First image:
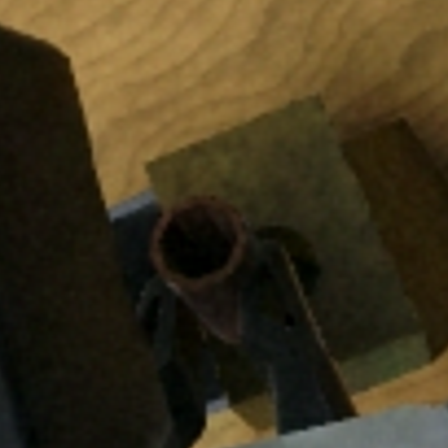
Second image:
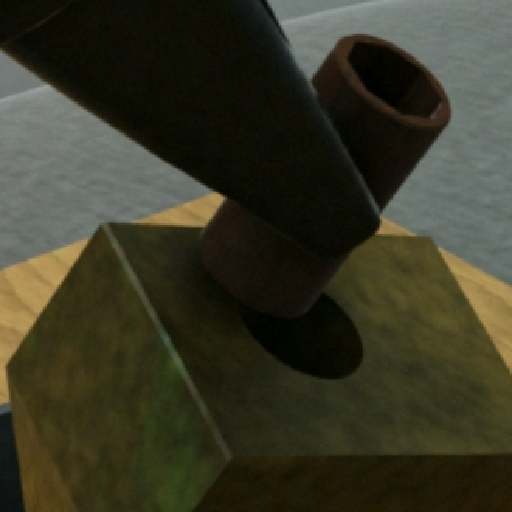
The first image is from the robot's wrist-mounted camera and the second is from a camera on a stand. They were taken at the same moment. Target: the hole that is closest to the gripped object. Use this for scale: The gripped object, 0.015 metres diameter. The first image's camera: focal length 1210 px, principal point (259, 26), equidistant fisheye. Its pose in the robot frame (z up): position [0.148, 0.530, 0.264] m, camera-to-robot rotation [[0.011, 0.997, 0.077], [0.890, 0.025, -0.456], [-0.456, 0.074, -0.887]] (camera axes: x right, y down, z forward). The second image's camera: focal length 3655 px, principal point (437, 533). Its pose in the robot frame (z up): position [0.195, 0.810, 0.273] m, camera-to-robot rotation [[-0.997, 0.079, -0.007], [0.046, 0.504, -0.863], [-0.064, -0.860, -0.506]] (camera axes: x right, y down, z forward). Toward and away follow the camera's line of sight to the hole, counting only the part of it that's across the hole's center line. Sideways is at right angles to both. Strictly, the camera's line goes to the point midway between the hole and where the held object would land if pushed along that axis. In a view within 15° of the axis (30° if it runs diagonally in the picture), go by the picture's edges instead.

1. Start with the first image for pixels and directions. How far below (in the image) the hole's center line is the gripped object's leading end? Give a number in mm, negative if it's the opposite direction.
6.7

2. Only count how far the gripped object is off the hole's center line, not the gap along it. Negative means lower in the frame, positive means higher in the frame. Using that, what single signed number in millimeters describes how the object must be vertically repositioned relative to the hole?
+6.7 mm

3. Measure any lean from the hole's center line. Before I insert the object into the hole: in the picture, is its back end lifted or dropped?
Lifted

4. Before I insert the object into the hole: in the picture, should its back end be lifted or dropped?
Dropped

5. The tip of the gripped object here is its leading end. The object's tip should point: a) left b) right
a

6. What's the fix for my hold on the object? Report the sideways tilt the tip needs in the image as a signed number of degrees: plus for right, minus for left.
-3°
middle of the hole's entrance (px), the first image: (272, 270)
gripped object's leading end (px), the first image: (247, 304)
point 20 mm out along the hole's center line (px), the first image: (249, 232)
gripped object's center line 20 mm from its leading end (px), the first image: (215, 264)
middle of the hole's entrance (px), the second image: (300, 324)
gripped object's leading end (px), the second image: (254, 271)
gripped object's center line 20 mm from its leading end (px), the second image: (347, 145)
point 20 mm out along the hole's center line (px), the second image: (388, 204)
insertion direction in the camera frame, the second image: [-0.51, 0.63, 0.58]
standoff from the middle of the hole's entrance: 2.3 mm
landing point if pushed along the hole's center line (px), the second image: (245, 284)
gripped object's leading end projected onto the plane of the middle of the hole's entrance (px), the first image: (249, 307)
